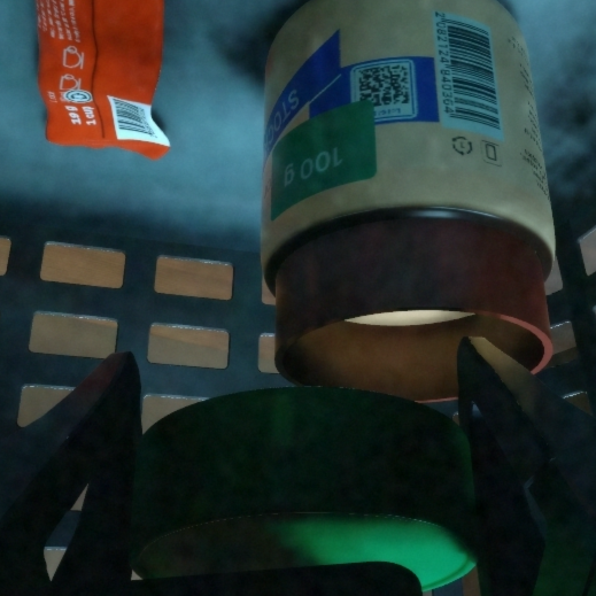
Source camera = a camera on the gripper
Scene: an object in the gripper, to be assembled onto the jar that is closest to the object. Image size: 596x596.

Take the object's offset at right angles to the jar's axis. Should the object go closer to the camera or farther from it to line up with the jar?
Farther

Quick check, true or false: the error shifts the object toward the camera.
True

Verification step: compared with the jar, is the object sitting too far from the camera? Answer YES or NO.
NO

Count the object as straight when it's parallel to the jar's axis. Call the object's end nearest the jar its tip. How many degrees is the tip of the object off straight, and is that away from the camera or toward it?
8°, away from the camera

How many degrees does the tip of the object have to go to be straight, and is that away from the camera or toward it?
8°, toward the camera

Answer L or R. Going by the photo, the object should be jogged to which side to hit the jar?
R

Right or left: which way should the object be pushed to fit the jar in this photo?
It should be pushed to the right.
